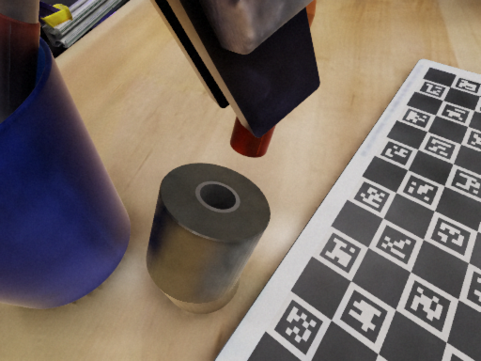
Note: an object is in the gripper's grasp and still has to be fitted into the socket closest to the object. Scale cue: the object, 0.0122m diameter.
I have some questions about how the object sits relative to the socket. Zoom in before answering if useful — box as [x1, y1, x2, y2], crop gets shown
[160, 110, 310, 260]
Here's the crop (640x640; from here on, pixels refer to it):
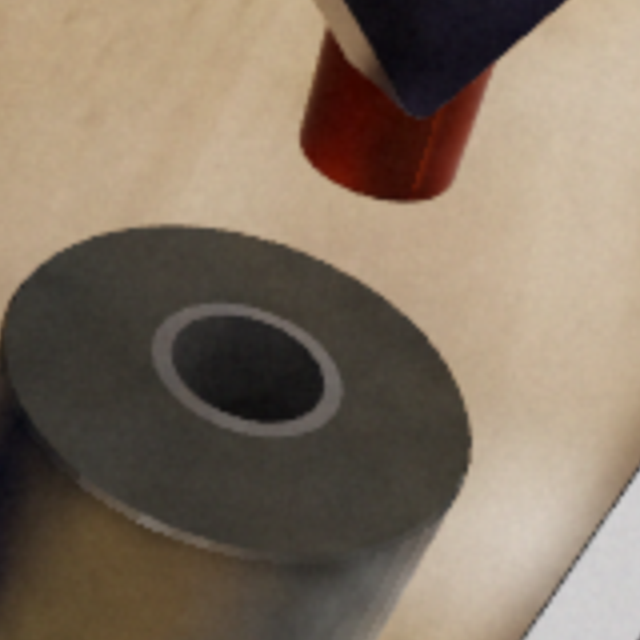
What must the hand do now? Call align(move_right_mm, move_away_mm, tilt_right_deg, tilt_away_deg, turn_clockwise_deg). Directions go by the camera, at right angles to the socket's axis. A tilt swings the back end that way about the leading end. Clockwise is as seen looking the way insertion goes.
align(-3.6, 2.6, 4, 2, 0)
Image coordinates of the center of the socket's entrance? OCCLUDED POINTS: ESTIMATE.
(249, 366)
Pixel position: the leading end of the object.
(375, 161)
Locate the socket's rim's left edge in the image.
(174, 337)
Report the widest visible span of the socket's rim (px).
159
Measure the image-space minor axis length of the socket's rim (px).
99
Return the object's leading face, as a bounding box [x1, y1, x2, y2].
[296, 119, 453, 207]
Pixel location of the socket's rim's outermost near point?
(229, 415)
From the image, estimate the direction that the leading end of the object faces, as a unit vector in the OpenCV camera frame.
[-0.24, 0.78, 0.58]
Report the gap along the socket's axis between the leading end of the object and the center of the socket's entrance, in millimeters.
25
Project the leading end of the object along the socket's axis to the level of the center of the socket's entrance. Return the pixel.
(281, 398)
